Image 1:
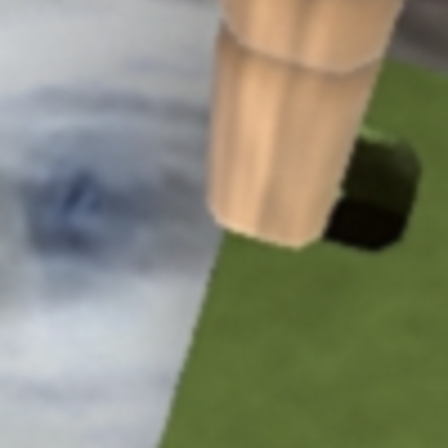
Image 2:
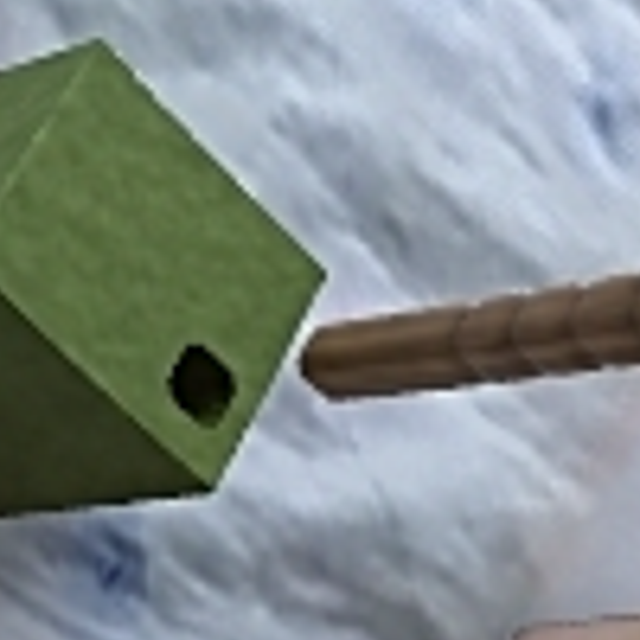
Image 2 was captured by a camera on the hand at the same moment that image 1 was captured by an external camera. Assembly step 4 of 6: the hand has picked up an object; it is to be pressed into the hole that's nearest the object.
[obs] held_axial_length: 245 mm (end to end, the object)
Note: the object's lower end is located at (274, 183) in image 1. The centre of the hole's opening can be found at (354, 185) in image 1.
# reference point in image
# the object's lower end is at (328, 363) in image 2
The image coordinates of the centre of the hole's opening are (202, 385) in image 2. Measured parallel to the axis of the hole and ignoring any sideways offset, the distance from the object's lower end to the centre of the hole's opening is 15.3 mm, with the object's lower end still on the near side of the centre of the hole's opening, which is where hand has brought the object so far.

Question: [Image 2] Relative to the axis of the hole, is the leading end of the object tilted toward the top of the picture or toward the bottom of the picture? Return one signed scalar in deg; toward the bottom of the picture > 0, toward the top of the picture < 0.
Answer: -1.5
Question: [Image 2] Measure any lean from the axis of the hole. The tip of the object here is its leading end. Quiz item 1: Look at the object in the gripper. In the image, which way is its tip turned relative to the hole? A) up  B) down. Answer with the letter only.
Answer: A
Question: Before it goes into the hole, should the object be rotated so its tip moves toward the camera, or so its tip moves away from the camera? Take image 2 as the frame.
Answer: It should be rotated so its tip moves toward the camera.
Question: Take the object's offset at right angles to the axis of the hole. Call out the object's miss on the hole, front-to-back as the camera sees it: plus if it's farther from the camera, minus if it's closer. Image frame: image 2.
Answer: +5 mm
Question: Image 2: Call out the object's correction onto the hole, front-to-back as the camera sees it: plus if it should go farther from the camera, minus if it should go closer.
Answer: -5 mm
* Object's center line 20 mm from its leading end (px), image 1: (299, 62)
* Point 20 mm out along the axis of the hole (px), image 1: (348, 120)
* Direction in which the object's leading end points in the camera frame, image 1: [0.04, 0.33, 0.94]
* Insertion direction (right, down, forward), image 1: [0.16, 0.23, 0.96]
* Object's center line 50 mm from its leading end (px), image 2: (627, 320)
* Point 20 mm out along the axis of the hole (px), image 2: (321, 364)
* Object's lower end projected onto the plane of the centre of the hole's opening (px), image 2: (237, 379)
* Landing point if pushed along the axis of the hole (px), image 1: (288, 224)
